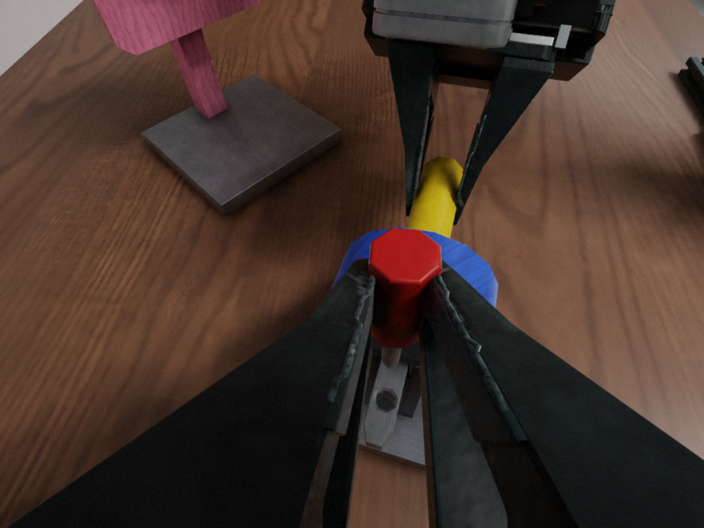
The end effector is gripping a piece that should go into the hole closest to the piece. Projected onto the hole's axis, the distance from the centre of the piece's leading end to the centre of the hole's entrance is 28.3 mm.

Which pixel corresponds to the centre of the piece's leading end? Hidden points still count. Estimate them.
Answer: (389, 365)
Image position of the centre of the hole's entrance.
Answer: (385, 399)
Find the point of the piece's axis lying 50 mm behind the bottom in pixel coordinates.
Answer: (402, 272)
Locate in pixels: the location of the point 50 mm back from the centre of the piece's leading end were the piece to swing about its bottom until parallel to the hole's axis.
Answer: (400, 283)
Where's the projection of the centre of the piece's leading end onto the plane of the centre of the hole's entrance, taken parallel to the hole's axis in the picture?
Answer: (385, 391)
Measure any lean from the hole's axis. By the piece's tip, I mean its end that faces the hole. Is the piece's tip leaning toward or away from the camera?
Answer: It's leaning toward the camera.
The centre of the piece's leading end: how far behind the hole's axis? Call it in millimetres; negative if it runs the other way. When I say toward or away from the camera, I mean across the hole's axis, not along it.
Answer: 3
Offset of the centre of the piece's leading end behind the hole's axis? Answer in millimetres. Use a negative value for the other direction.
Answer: 3
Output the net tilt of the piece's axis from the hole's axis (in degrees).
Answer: 3 deg
